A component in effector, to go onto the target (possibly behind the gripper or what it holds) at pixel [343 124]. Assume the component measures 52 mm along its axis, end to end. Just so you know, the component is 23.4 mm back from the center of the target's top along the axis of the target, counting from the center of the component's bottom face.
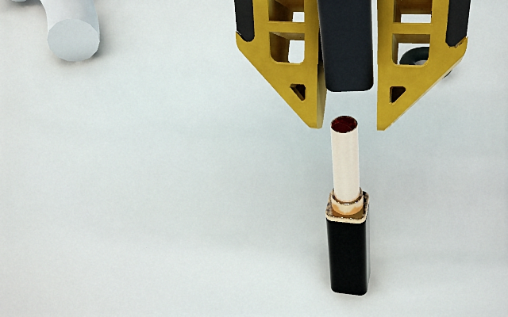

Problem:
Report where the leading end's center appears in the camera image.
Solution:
(349, 73)
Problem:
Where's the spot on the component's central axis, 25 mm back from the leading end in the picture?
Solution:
(345, 14)
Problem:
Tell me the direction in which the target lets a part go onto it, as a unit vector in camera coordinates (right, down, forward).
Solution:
[0.11, 0.73, 0.68]
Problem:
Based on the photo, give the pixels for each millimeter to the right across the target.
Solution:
3.0
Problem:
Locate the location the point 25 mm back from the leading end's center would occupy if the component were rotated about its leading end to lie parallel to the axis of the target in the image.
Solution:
(347, 5)
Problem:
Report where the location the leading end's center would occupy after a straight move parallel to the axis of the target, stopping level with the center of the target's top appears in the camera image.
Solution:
(351, 130)
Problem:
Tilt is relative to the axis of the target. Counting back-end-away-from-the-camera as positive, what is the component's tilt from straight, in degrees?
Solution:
-10 degrees
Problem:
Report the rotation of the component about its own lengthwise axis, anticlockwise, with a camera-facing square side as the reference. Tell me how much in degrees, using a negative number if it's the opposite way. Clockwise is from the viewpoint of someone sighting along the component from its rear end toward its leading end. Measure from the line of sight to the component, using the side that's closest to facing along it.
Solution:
-3
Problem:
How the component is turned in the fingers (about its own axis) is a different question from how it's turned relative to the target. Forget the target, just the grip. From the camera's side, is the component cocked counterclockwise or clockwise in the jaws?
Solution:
counterclockwise
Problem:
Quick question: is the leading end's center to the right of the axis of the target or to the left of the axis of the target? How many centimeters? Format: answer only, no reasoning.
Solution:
right, 0.24 cm
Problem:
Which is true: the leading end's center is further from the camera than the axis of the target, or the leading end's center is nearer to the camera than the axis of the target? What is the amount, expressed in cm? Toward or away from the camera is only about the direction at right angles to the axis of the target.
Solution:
nearer, 0.33 cm
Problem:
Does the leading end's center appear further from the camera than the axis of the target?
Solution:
no
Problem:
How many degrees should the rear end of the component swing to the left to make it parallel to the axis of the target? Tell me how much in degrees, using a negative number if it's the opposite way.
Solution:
-1
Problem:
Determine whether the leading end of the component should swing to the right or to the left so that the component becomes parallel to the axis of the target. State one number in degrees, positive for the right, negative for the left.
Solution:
-1
